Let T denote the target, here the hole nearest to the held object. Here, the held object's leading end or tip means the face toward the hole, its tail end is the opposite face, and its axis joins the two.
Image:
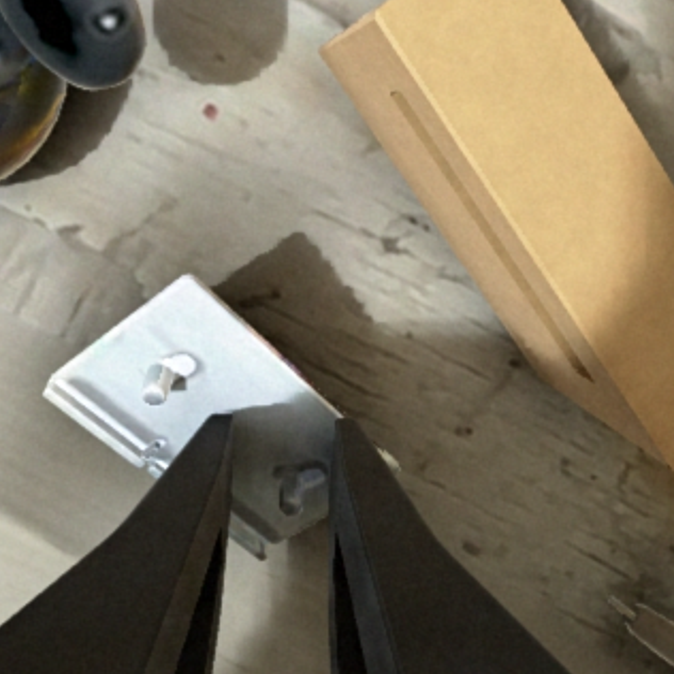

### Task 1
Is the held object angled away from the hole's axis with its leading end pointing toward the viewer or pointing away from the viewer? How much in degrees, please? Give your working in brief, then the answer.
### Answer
If it were straight, the held object would be seen about 94° from end-on
It's seen about 115° from end-on
Its tail end leans 115 - 94 = 21° away from the viewer, so its leading end points toward the viewer
Answer: toward, 21°
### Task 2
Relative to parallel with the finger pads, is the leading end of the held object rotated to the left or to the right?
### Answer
right
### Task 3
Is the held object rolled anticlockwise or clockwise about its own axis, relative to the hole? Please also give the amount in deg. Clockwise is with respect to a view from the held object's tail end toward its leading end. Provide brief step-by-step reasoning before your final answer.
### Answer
Across its leading end, its midline runs from [192, 276] to [399, 466]
Matched to the hole, that would run from [199, 259] to [401, 488]
So it's rolled about 12° clockwise
Answer: clockwise, 12°
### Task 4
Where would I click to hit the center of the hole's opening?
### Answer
[493, 240]
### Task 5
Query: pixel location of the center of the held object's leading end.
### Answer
[304, 378]
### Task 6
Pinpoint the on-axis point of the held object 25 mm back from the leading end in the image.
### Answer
[170, 467]
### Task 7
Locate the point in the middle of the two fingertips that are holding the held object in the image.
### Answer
[282, 449]
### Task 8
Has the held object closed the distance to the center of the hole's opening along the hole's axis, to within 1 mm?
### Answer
no
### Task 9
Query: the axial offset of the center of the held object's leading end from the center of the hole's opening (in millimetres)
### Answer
30.7 mm
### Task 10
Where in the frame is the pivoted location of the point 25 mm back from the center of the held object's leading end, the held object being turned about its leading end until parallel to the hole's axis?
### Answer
[150, 493]
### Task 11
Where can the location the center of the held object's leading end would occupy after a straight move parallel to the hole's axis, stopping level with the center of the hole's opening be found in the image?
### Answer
[487, 241]
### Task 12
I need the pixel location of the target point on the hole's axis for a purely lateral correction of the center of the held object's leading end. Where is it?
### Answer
[304, 381]
